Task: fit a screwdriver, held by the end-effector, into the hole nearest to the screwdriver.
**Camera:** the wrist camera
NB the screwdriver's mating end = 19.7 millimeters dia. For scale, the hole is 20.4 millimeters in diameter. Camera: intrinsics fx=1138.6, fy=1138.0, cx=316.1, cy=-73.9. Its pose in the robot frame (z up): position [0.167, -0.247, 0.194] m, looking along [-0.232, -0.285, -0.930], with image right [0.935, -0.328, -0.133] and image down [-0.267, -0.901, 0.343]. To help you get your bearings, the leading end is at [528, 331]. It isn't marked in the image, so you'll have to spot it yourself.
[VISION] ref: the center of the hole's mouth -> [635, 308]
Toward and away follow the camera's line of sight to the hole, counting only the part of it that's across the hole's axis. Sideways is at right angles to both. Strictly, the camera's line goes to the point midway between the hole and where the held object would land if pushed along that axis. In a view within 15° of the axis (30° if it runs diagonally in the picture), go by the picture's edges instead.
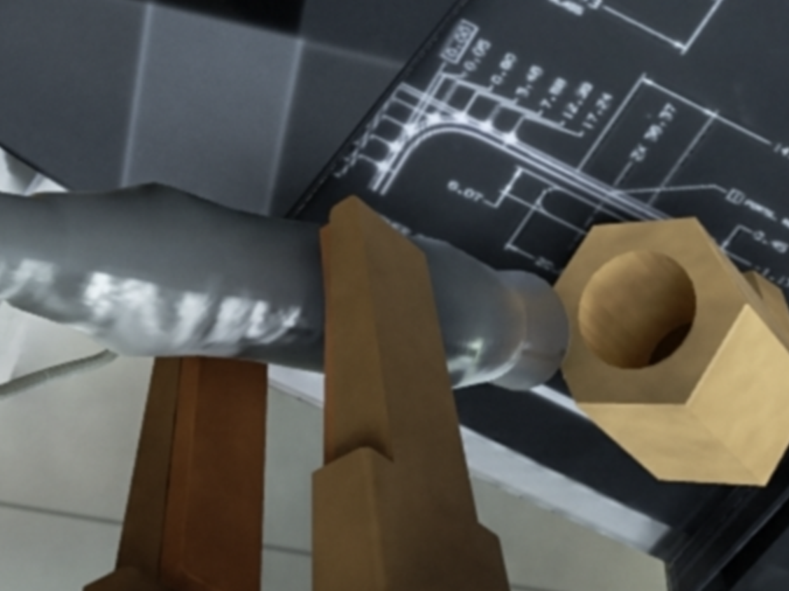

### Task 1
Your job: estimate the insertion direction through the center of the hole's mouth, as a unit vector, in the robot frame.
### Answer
[0.25, -0.90, -0.35]
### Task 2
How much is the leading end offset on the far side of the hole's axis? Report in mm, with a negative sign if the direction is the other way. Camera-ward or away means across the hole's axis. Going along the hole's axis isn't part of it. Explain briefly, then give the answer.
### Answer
Leading end at [528, 331], hole at [635, 308]
Gap along the axis ≈ 5.1 mm
Pushed straight in, it lands at [543, 344]
Its miss has a component of 44.0 px further from the camera
Scale that way ≈ 5.28 px/mm
Offset = 44.0 / 5.28 = 8.3 mm
=> 8.3
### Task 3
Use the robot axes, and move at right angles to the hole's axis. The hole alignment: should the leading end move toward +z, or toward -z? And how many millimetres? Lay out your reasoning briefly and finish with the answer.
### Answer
Move toward the bottom of the picture ≈ -15.1 mm, along [-0.82, -0.39, 0.41]
Move further from the camera ≈ -8.3 mm, along [-0.51, 0.19, -0.84]
z: -15.1 × 0.41 + -8.3 × -0.84 = 0.8 mm
=> +z, 0.8 mm
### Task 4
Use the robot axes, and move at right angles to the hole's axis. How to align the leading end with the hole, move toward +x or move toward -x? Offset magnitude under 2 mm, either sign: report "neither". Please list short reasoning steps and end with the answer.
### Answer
Move toward the bottom of the picture ≈ -15.1 mm, along [-0.82, -0.39, 0.41]
Move further from the camera ≈ -8.3 mm, along [-0.51, 0.19, -0.84]
x: -15.1 × -0.82 + -8.3 × -0.51 = 16.6 mm
=> +x
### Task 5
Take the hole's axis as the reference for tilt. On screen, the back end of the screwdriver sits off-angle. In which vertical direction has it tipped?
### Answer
Down
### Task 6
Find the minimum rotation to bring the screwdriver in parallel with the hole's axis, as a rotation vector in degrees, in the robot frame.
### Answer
[-19, -3, -6]
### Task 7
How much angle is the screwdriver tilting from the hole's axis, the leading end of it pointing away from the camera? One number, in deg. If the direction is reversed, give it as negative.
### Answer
15
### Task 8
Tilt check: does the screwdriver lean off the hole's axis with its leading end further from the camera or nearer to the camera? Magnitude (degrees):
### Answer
Further, 15 degrees
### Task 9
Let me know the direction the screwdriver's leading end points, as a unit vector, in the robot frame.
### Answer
[0.31, -0.70, -0.64]
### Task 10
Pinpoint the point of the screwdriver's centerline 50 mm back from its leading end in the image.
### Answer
[356, 304]
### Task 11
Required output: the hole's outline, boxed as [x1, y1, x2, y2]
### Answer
[578, 250, 696, 369]
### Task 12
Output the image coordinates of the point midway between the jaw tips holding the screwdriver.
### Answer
[291, 285]
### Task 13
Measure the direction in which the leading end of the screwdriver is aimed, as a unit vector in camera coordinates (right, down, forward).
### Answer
[0.60, 0.33, 0.73]
